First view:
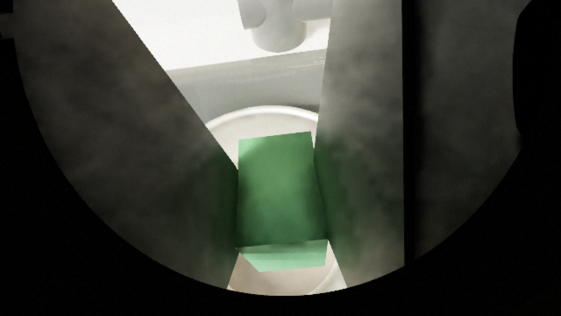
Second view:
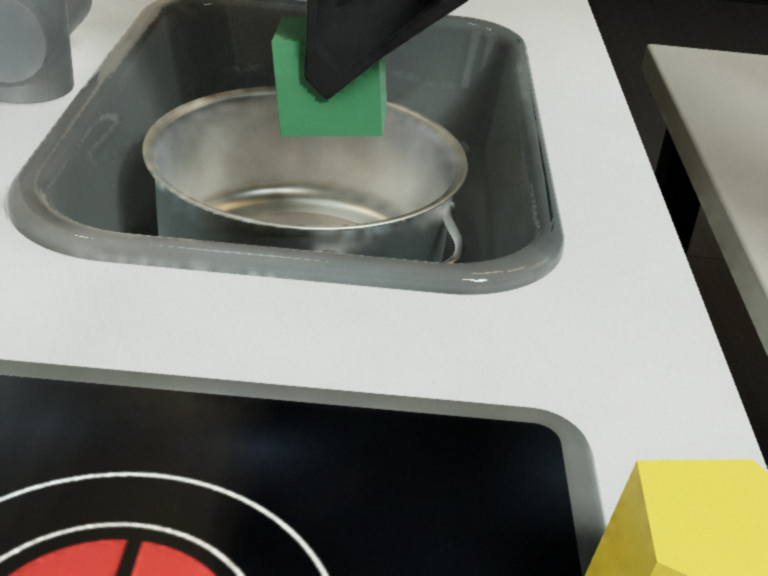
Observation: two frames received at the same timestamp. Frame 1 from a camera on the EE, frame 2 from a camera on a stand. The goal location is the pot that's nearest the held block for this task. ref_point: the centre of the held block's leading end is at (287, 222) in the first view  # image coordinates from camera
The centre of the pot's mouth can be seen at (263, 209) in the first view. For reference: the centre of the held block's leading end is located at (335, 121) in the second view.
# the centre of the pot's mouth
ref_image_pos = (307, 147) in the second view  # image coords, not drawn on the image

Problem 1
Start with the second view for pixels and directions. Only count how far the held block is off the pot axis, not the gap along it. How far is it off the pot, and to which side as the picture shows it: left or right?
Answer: 10 mm to the right

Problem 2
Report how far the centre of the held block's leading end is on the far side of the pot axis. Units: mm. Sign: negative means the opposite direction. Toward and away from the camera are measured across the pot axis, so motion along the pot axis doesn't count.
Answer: 10

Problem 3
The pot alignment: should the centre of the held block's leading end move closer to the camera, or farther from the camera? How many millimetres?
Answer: Closer, 10 mm

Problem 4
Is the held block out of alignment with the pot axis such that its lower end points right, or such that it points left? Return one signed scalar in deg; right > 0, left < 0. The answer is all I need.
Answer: 7
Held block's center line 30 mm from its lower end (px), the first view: (279, 192)
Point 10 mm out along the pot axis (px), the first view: (259, 202)
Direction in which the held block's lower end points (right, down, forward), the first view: [0.11, 0.54, 0.83]
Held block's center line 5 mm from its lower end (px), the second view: (334, 109)
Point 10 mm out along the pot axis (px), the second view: (308, 123)
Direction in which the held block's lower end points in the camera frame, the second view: [0.04, 0.83, 0.55]
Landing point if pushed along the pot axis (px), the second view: (334, 137)
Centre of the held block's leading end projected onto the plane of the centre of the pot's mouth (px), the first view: (288, 225)

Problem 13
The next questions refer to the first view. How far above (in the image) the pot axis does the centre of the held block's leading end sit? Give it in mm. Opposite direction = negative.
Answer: -8

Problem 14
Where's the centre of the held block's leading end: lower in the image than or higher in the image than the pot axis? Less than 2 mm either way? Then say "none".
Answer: Lower
